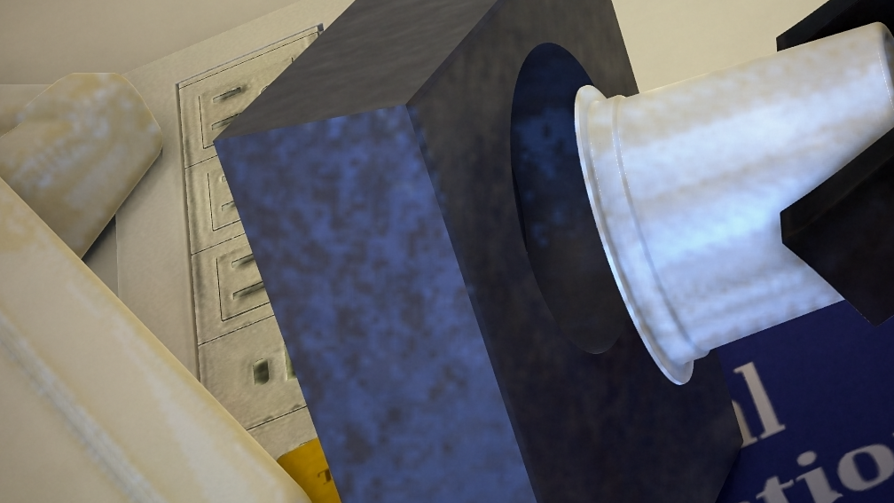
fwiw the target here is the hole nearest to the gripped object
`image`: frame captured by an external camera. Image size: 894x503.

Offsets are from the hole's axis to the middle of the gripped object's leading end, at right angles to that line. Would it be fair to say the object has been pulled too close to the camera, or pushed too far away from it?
pulled
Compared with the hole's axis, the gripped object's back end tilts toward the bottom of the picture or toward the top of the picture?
Up
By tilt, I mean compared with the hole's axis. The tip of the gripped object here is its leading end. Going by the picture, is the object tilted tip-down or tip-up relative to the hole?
tip-down
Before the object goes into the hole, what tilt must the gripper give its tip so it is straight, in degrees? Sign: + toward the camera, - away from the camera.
-8°
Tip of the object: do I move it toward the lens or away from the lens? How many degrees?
Away from the lens, 8°
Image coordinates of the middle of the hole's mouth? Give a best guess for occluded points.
(574, 197)
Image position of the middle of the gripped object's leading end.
(632, 235)
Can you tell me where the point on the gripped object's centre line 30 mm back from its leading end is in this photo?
(817, 174)
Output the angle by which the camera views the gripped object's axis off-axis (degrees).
78°
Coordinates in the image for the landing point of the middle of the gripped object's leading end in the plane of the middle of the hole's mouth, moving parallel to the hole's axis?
(563, 246)
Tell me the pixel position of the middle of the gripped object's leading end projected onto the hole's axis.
(643, 186)
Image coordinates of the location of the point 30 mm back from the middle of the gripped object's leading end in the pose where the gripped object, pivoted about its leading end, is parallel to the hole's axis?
(818, 204)
